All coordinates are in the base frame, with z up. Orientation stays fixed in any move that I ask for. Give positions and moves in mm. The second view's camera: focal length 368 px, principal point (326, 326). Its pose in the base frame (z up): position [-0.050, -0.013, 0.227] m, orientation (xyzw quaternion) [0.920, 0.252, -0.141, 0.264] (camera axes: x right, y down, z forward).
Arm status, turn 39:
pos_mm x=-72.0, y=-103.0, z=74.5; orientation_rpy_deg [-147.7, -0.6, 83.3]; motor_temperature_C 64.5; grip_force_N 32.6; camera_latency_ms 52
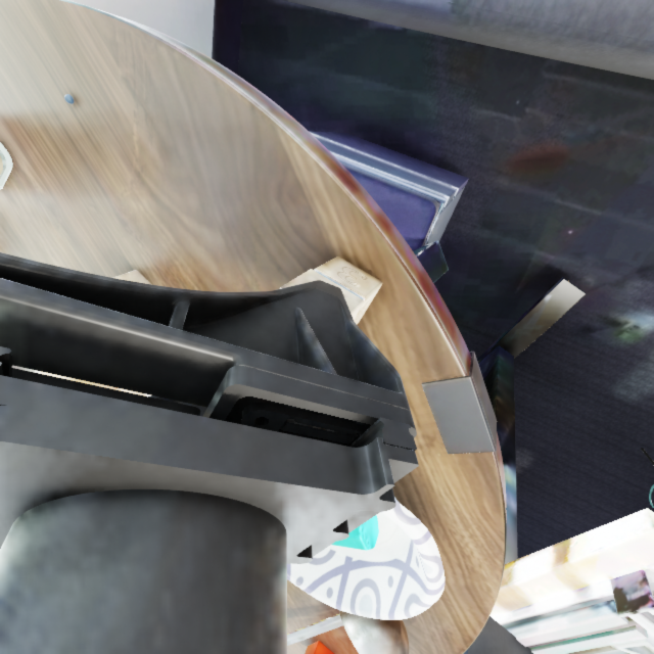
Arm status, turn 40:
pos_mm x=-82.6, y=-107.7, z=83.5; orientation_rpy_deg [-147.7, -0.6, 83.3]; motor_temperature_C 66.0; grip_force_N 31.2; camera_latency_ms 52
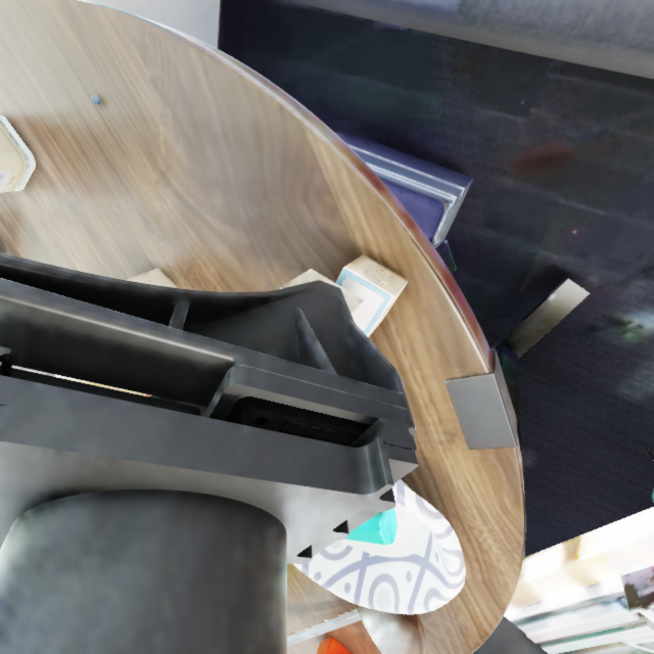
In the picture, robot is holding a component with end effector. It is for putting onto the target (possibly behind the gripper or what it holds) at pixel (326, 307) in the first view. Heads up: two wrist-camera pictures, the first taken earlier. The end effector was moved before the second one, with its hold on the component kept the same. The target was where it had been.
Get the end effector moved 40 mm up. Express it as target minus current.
x=0.0, y=0.0, z=40.0
